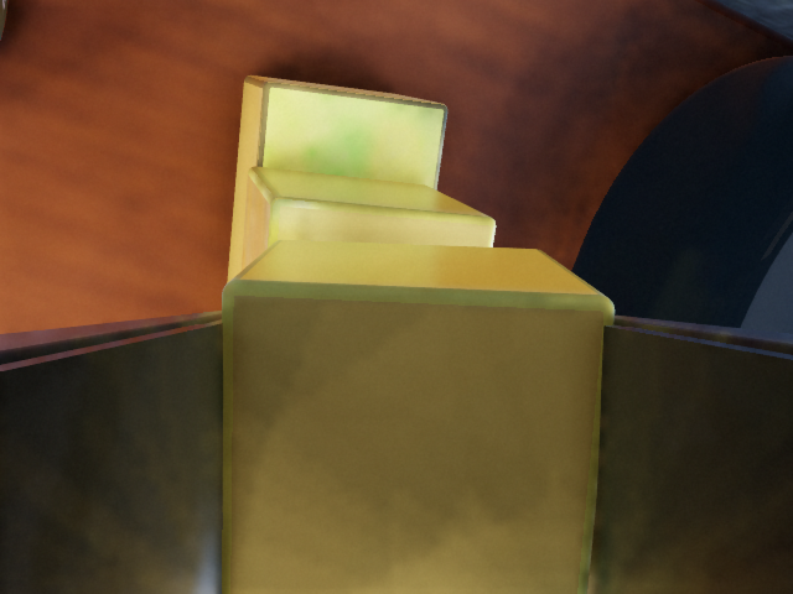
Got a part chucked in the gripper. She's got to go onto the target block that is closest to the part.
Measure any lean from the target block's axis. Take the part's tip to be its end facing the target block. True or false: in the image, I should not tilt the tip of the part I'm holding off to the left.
False
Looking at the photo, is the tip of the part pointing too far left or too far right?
It's pointing too far right.
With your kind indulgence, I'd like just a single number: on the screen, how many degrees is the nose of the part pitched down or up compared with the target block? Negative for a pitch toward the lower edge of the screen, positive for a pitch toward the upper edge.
-6°
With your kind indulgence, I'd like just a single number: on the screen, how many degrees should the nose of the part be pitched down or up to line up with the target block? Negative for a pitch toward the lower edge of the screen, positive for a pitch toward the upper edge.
+6°
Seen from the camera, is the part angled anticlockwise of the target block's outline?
Yes
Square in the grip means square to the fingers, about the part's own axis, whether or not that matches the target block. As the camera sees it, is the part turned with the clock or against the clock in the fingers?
with
